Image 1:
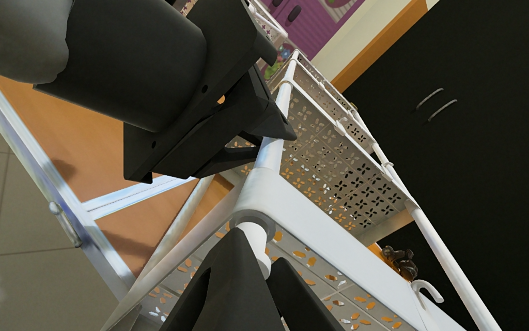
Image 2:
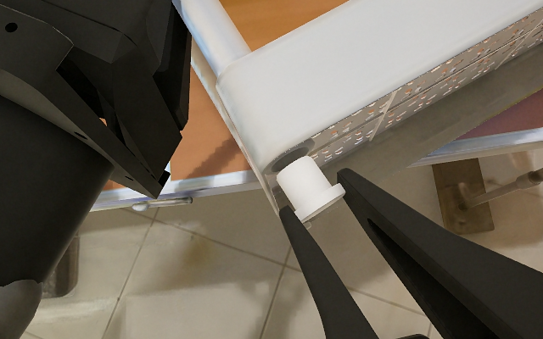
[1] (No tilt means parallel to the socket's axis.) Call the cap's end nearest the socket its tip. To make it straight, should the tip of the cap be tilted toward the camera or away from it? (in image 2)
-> The tip should be tilted 3° away from the camera.
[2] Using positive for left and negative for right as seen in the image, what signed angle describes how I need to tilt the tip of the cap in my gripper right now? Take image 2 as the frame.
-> -3°
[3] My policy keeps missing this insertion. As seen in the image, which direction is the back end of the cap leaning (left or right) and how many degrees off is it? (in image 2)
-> Right, 3 degrees
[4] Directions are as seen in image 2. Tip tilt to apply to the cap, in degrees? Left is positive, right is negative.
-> -3°
